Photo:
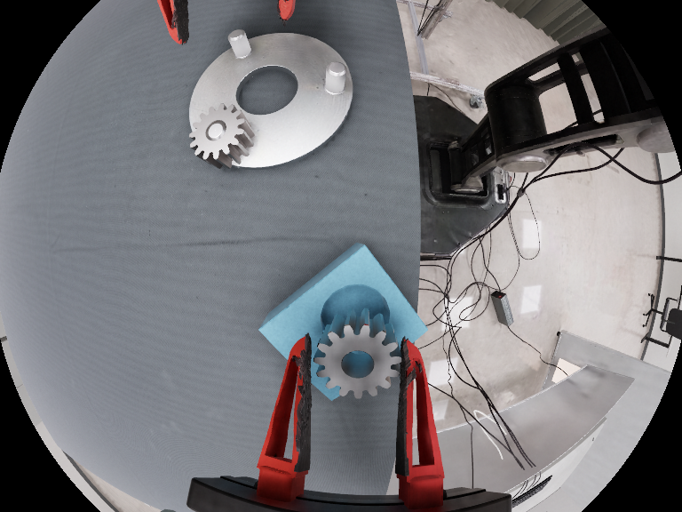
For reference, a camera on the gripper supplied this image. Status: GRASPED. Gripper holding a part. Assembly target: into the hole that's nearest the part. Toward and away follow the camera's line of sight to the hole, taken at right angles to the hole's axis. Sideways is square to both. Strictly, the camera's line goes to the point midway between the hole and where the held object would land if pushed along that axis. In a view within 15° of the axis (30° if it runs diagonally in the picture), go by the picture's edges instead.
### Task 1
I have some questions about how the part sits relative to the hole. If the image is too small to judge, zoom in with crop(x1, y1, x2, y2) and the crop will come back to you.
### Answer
crop(290, 240, 450, 400)
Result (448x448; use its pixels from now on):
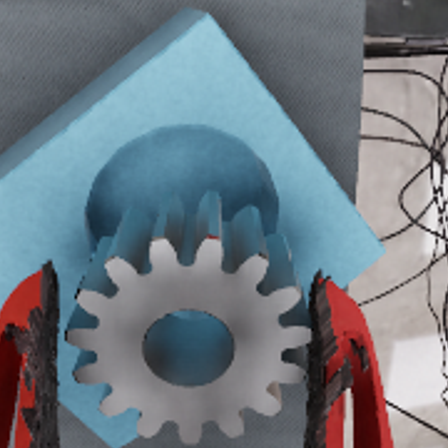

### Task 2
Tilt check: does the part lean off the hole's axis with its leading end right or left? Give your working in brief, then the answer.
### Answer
Leading end at [192, 287]
20 mm back along its center line: [189, 334]
If it were straight, that would be at [210, 334]
The difference has a component of 18.9 px left
At about 5.7 px/mm, that's 18.9 / 5.7 = 3.3 mm
Its back end leans asin(3.3 / 20) = 9° that way, so its leading end points right
Final answer: right

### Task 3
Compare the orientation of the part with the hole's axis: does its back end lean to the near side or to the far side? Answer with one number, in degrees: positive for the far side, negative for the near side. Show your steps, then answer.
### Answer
Leading end at [192, 287]
20 mm back along its center line: [189, 334]
If it were straight, that would be at [210, 334]
The difference has a component of 7.2 px to the near side
At about 4.72 px/mm, that's 7.2 / 4.72 = 1.5 mm
Its back end leans asin(1.5 / 20) = 4° that way, so its leading end points to the far side
Final answer: -4

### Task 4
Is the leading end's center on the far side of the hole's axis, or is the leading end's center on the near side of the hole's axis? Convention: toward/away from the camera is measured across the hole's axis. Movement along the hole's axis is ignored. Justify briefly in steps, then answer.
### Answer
Leading end at [192, 287], hole at [183, 219]
Gap along the axis ≈ 17.5 mm
Pushed straight in, it lands at [181, 254]
Its miss has a component of 31.1 px to the far side
Scale that way ≈ 4.04 px/mm
Offset = 31.1 / 4.04 = 7.7 mm
Final answer: far side

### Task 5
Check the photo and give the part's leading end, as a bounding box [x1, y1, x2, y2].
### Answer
[89, 189, 296, 372]

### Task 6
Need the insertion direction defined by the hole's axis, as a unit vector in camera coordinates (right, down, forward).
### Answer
[-0.08, -0.09, 0.99]

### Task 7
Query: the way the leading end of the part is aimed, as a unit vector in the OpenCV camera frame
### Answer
[0.10, -0.08, 0.99]
